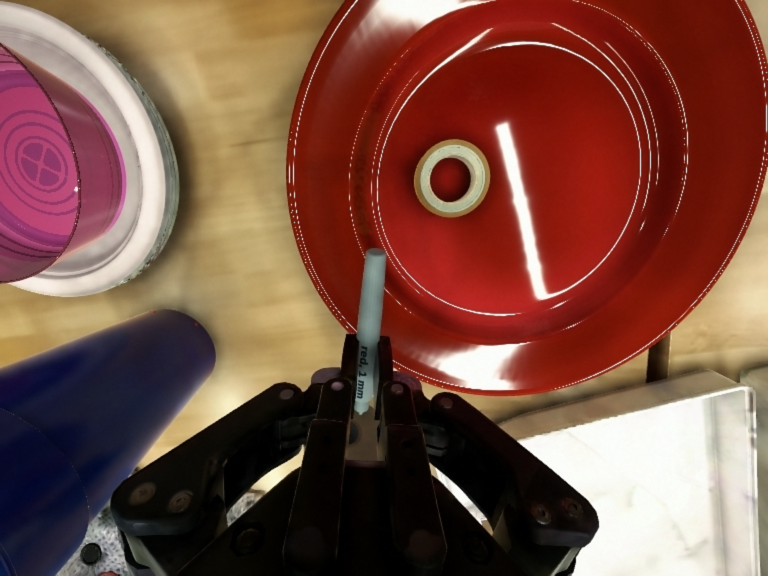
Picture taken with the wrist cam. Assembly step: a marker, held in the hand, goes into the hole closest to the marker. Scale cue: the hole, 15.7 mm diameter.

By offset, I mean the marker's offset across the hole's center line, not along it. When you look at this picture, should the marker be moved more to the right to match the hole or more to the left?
left
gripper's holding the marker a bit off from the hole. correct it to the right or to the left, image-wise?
to the left
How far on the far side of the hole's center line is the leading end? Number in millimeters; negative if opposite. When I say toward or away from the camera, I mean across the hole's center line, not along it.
3.5
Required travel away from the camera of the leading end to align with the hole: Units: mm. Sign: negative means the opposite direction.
-3.5
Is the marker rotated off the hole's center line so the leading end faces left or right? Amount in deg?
Left, 1°
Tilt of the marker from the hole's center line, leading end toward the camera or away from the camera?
Toward
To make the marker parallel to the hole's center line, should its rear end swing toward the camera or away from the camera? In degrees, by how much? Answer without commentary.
Toward, 2°
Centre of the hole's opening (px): (345, 432)
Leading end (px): (360, 414)
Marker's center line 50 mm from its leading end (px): (366, 348)
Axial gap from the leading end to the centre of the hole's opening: 13.2 mm
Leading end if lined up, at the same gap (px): (346, 418)
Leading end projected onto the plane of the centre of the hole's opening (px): (359, 427)
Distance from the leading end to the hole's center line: 8.8 mm
